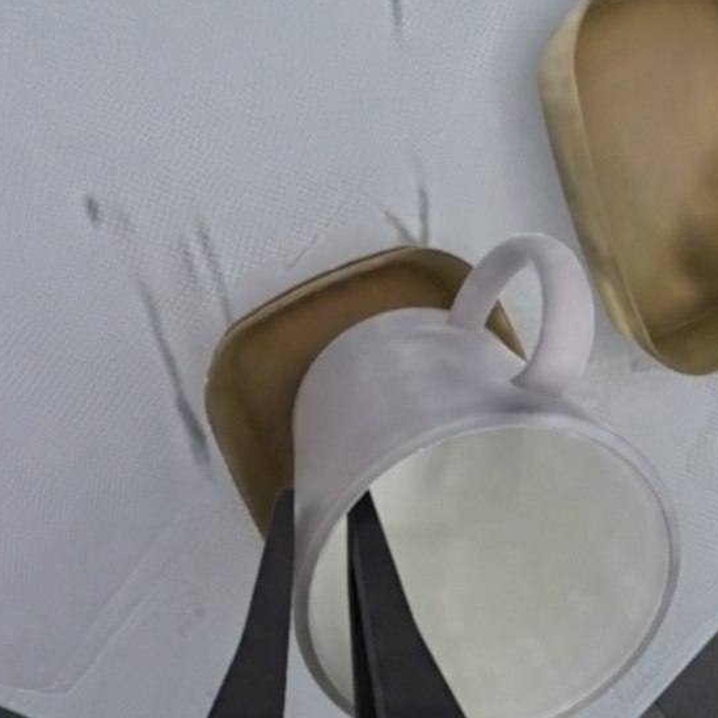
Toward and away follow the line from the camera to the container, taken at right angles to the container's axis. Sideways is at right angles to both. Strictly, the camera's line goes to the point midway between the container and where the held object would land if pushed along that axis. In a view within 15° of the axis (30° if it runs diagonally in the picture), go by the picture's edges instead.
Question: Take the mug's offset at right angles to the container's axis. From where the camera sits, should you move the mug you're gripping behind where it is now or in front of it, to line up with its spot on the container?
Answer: Behind
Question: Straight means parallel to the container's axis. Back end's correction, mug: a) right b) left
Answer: a
